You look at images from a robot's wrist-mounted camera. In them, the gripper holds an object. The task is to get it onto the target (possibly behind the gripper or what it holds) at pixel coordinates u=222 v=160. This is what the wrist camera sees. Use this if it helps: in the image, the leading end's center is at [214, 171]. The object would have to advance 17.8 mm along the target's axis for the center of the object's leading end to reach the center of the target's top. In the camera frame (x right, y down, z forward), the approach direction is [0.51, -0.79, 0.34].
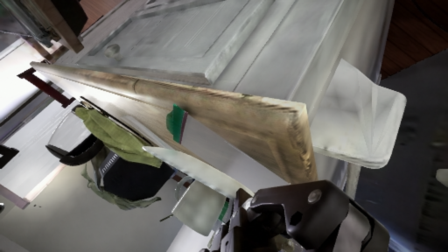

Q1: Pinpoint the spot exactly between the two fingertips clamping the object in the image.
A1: [243, 199]
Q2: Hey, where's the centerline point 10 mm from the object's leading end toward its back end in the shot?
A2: [210, 179]
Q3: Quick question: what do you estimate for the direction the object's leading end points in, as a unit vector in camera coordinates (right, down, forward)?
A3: [0.47, -0.84, 0.28]
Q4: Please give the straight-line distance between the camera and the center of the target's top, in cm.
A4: 25.6 cm
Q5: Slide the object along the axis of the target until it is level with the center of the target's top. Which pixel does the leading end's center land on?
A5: [222, 159]
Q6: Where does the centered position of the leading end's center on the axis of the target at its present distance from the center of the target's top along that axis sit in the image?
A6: [214, 172]
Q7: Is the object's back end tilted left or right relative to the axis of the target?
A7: Right
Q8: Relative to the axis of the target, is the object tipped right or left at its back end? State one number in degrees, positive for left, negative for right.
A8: -3
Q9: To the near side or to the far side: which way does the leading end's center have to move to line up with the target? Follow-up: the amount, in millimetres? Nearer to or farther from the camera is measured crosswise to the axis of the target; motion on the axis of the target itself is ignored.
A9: Hard to tell from this view: probably between 6.0 mm to the far side and 34.0 mm to the far side. A closer look or another angle would help.
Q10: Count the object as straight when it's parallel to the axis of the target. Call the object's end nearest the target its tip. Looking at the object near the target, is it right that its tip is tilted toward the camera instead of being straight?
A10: Yes
